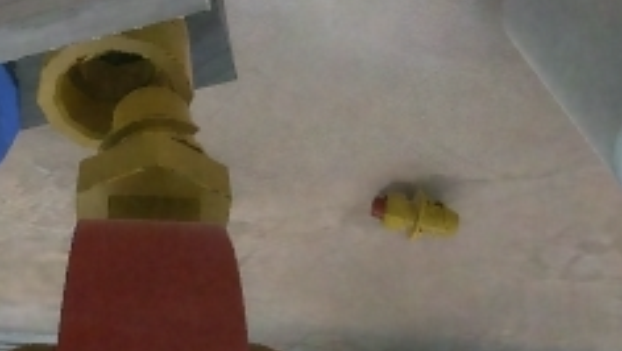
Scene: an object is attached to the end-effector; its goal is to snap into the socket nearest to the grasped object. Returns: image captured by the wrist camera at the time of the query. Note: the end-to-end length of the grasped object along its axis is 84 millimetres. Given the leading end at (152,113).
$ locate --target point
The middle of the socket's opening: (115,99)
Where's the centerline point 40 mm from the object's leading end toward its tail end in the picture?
(151,283)
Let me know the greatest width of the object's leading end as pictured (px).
75 px
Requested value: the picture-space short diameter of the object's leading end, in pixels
59 px
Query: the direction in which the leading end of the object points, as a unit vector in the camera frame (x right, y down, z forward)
[-0.02, -0.65, 0.76]
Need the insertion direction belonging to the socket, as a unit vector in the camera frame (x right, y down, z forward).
[-0.03, -0.69, 0.72]
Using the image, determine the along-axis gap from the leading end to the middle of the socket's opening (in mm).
0.8 mm
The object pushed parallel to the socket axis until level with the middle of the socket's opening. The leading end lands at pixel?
(152,110)
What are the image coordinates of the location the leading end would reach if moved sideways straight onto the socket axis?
(115,101)
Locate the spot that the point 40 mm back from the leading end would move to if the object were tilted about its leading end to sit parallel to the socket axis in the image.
(156,293)
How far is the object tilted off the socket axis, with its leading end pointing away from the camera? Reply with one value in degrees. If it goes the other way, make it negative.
3
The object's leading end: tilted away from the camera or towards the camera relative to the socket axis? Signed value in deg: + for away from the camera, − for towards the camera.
3
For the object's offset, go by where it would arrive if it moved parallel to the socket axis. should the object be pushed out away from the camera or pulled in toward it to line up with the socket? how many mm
pulled in toward the camera, 2.8 mm
